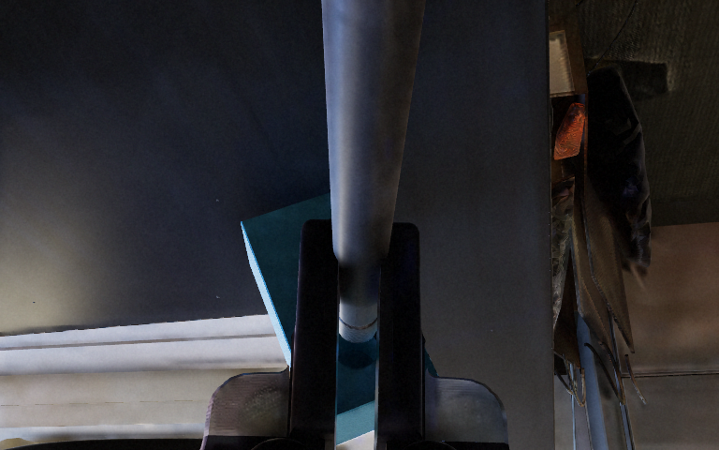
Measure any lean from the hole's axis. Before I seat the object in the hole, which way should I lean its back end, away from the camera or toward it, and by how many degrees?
Away from the camera, by 9 degrees.
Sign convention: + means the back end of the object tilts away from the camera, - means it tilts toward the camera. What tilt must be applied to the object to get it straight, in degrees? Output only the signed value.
+9
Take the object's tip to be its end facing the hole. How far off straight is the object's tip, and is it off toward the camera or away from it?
9°, away from the camera
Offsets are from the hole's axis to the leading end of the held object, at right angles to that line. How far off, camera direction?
3.1 mm too far from the camera.
